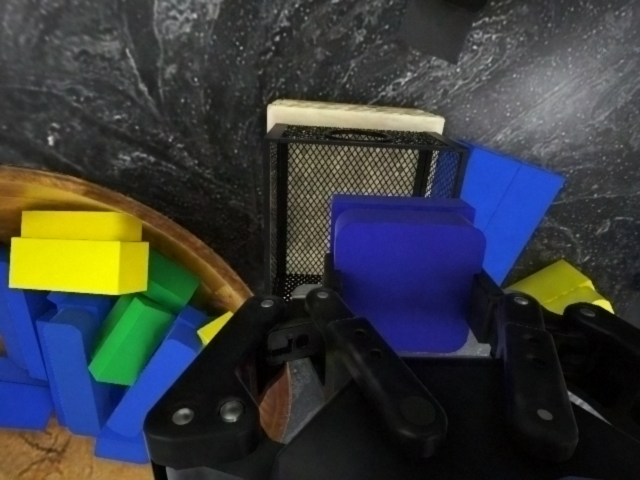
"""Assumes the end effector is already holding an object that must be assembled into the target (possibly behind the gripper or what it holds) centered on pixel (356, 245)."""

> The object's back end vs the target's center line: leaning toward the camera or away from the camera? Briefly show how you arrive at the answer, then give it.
If it were straight, the object would be seen about 29° from end-on
It's seen about 24° from end-on
Its back end leans 29 - 24 = 5° toward the camera, so its leading end points away from the camera
Answer: toward

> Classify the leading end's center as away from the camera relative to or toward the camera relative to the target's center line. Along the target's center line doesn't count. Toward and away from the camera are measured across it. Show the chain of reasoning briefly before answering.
Leading end at x=390, y=256, target at x=356, y=245
Gap along the axis ≈ 9.8 mm
Pushed straight in, it lands at x=387, y=248
Its miss has a component of 11.2 px away from the camera
Scale that way ≈ 1.65 px/mm
Offset = 11.2 / 1.65 = 6.8 mm
Answer: away

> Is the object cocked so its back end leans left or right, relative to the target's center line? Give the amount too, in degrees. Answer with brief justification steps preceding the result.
Leading end at x=390, y=256
30 mm back along its center line: x=401, y=282
If it were straight, that would be at x=402, y=287
The difference has a component of 0.6 px left
At about 2.3 px/mm, that's 0.6 / 2.3 = 0.3 mm
Its back end leans asin(0.3 / 30) = 1° that way, so its leading end points right
Answer: 1 deg left

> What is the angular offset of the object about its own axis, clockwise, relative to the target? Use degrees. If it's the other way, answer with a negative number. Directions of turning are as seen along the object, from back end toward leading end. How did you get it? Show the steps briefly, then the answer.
Across its leading end, its midline runs from x=329, y=253 to x=452, y=258
Matched to the target, that would run from x=329, y=252 to x=452, y=260
So it's rolled about 1° counterclockwise
Answer: -1

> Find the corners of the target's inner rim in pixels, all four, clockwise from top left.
x=269, y=141, x=463, y=151, x=425, y=328, x=270, y=321

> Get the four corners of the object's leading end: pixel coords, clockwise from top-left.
x=331, y=193, x=463, y=198, x=443, y=312, x=327, y=307

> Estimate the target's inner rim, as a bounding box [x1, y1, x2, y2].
[269, 141, 463, 328]

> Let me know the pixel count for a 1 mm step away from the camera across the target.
1.7

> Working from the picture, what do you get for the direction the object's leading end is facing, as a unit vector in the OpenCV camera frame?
[0.03, -0.35, 0.94]
